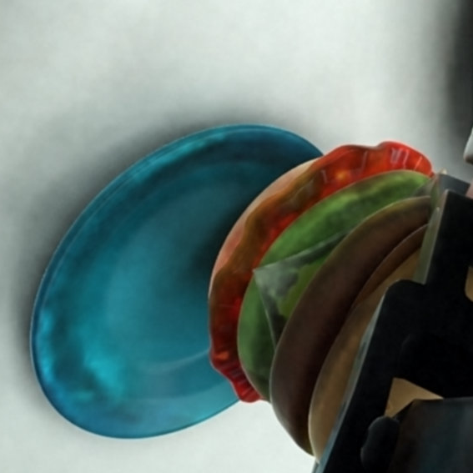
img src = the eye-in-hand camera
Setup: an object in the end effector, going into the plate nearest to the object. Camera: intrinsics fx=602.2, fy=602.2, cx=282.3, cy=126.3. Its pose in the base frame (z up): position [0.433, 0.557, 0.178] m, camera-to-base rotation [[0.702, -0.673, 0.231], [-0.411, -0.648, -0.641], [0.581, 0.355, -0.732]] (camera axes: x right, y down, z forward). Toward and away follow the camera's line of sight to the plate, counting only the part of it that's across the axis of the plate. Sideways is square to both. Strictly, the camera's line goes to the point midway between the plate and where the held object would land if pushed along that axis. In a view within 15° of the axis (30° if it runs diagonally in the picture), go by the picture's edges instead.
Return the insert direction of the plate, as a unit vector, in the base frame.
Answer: [0.00, 0.00, -1.00]

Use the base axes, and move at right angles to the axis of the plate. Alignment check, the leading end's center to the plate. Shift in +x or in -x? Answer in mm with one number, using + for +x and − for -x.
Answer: -25

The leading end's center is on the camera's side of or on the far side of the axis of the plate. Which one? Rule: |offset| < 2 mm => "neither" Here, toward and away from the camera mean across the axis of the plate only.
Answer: far side

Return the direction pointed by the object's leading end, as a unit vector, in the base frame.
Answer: [0.02, 0.02, -1.00]

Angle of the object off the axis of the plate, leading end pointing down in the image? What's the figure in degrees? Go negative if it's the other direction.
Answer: -1

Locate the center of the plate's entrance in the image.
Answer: [216, 290]

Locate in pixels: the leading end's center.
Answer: [303, 253]

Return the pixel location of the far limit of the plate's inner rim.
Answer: [288, 350]

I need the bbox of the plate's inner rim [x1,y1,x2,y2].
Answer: [50, 139, 339, 428]

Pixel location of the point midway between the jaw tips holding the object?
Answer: [417, 315]

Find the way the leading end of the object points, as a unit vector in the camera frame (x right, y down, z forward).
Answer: [-0.58, -0.38, 0.72]

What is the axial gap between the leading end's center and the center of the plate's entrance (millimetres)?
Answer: 10

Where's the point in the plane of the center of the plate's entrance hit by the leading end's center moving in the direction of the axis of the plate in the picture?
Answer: [283, 236]
